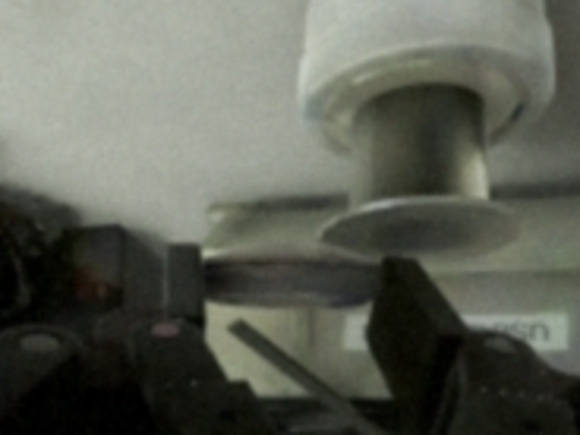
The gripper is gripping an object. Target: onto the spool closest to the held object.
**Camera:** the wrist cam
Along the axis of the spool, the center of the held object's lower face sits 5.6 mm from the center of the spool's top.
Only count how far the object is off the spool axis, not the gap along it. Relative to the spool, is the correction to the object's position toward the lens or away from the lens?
Away from the lens

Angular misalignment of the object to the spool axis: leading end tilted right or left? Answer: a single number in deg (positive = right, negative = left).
0

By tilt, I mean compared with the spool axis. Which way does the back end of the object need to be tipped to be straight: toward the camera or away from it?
The back end needs to be tipped toward the camera.

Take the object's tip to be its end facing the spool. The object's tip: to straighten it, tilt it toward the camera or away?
Away, by 9°.
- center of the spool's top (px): [416, 239]
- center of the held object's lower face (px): [287, 251]
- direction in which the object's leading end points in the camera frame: [0.03, -1.00, 0.04]
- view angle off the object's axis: 81°
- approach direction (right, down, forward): [0.06, -0.98, 0.19]
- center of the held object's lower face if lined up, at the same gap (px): [416, 262]
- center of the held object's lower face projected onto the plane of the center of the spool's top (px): [288, 227]
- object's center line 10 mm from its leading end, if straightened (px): [286, 295]
